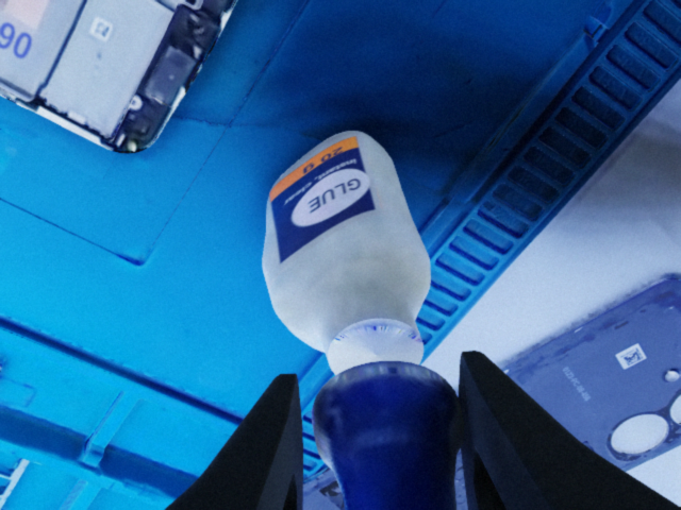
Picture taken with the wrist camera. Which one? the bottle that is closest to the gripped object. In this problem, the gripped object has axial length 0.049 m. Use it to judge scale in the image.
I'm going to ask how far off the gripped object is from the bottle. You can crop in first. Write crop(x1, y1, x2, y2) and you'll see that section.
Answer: crop(190, 170, 530, 510)
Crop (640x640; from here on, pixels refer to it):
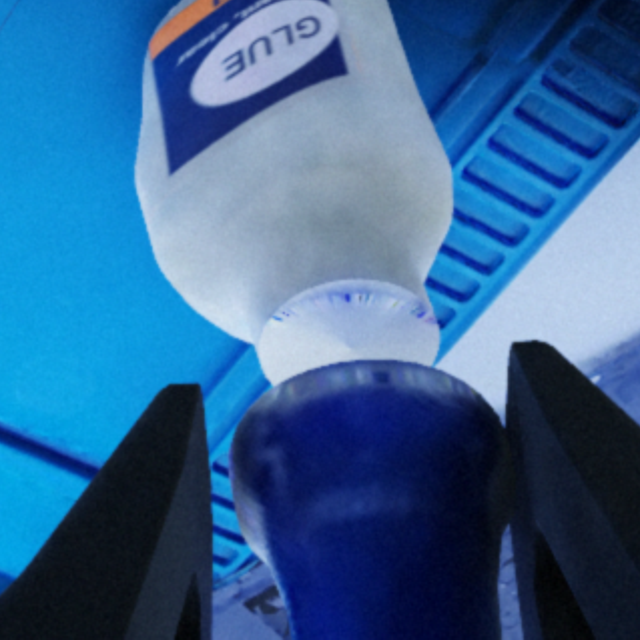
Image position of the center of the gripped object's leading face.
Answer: (366, 452)
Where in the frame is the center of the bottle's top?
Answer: (348, 349)
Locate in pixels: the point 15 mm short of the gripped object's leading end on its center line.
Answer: (389, 601)
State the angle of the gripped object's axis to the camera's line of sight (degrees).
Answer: 46 deg
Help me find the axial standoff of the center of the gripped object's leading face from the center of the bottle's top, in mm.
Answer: 21 mm
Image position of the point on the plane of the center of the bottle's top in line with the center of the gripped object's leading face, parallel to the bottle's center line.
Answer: (335, 294)
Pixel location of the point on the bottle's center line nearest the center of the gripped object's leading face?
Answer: (380, 511)
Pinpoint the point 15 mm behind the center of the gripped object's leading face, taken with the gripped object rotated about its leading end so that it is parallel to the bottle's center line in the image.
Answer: (394, 596)
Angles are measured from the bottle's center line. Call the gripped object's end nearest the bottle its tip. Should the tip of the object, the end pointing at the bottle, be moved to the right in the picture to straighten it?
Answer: No
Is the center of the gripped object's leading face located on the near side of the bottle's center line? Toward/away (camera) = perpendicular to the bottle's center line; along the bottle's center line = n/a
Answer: yes
